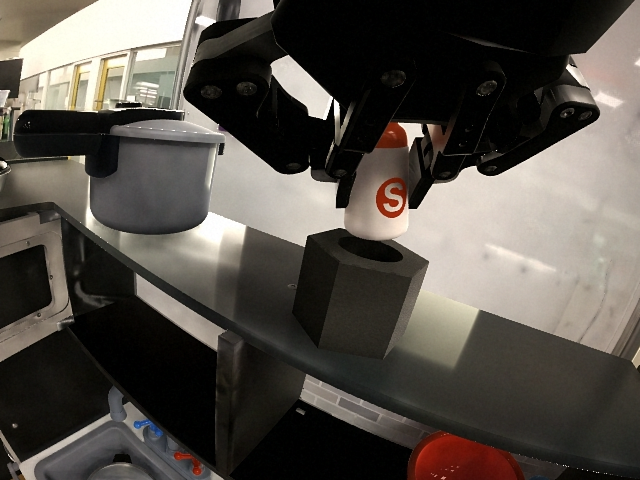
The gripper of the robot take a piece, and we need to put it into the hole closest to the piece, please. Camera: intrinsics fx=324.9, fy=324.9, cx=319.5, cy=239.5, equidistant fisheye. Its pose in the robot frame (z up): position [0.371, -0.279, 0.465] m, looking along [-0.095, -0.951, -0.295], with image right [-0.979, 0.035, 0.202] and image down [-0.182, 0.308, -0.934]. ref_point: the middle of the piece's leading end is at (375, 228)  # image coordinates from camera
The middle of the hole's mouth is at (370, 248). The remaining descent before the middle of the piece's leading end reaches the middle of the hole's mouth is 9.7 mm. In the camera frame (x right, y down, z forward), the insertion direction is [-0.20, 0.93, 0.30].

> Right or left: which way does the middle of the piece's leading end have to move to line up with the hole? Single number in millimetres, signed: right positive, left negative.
0
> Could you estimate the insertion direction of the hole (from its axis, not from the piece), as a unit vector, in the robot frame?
[0.00, 0.00, -1.00]
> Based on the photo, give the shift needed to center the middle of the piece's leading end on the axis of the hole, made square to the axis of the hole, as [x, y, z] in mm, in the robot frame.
[1.5, 5.5, 0.0]
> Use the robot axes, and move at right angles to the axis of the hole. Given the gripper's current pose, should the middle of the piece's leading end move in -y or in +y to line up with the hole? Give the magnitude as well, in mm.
+y, 6 mm
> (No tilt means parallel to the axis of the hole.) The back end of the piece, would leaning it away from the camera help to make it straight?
Yes
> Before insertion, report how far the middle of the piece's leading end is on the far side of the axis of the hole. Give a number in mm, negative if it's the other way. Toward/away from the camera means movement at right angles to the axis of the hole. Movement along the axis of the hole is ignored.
+6
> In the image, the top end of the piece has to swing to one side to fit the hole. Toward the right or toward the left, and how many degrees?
Toward the right, 11°
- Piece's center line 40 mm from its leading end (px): (378, 155)
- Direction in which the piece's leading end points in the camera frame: [0.03, 0.90, 0.43]
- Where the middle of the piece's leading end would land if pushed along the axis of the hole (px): (371, 245)
